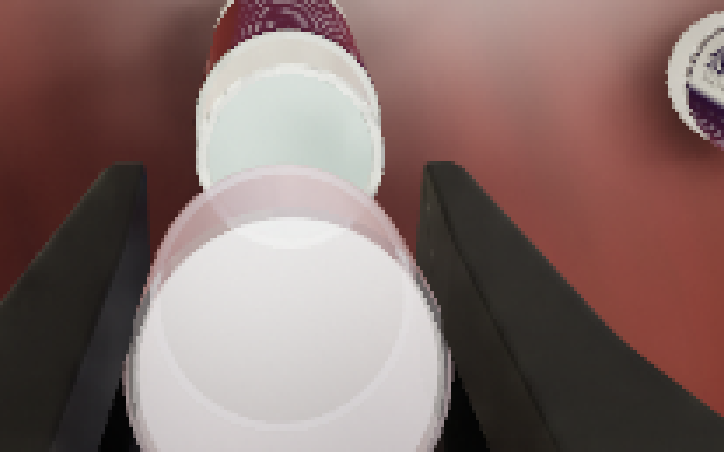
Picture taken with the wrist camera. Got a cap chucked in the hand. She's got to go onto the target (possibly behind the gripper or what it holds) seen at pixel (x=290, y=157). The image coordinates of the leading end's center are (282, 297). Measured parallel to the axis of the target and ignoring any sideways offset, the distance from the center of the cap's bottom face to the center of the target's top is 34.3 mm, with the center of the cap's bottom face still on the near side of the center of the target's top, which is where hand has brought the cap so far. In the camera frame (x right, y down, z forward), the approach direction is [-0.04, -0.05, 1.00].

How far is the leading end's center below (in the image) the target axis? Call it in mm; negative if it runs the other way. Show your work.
Leading end at (282, 297), target at (290, 157)
Gap along the axis ≈ 34.3 mm
Pushed straight on, it lands at (278, 198)
Its miss has a component of 41.2 px toward the bottom of the picture
Scale that way ≈ 8.29 px/mm
Offset = 41.2 / 8.29 = 5.0 mm
Final answer: 5.0
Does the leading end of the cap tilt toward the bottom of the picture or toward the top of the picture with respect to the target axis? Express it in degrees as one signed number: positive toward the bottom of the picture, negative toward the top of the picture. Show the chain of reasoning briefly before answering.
Leading end at (282, 297)
20 mm back along its center line: (287, 358)
If it were straight, that would be at (285, 385)
The difference has a component of 26.4 px toward the top of the picture
At about 12.38 px/mm, that's 26.4 / 12.38 = 2.1 mm
Its tail end leans asin(2.1 / 20) = 6° that way, so its leading end points toward the bottom of the picture
Final answer: 6
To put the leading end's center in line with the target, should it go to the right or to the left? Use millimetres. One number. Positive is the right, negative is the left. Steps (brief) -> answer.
Leading end at (282, 297), target at (290, 157)
Gap along the axis ≈ 34.3 mm
Pushed straight on, it lands at (278, 198)
Its miss has a component of 11.9 px to the left
Scale that way ≈ 8.36 px/mm
Offset = 11.9 / 8.36 = 1.4 mm
Final answer: 1.4
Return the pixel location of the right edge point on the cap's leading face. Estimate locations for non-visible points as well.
(414, 295)
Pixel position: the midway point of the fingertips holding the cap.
(284, 215)
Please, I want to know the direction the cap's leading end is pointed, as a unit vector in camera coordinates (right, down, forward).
[-0.05, 0.06, 1.00]
